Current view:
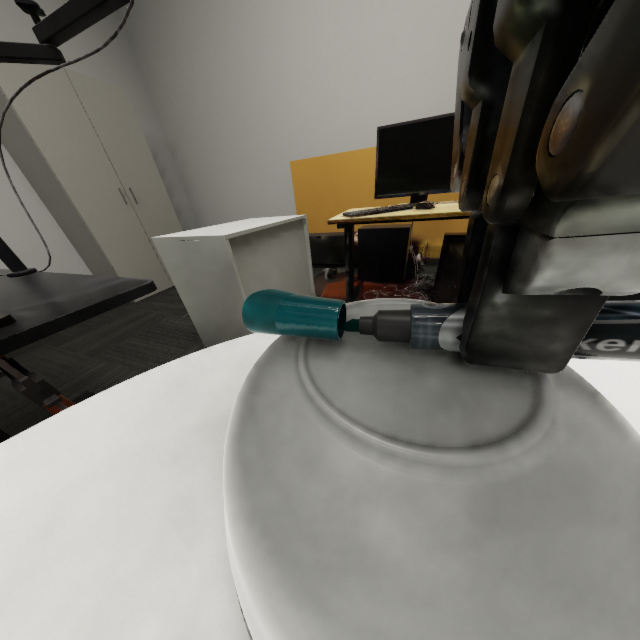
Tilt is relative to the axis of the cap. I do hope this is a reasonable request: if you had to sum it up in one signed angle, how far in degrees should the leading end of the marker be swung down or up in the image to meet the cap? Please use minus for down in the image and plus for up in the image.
+6°

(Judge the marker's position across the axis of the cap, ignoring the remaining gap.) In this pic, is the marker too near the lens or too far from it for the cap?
Too far

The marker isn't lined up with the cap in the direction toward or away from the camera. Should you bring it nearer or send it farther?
Nearer

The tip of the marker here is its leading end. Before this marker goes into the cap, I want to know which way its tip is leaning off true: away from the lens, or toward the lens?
Away from the lens

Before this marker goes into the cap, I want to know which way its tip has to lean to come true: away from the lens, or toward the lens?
Toward the lens

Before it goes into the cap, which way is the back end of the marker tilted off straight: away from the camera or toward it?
The back end is tilted 5° toward the camera.

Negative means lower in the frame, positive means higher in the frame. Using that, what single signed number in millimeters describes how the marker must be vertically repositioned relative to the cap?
+1.8 mm

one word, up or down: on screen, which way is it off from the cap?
down

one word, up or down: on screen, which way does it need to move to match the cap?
up
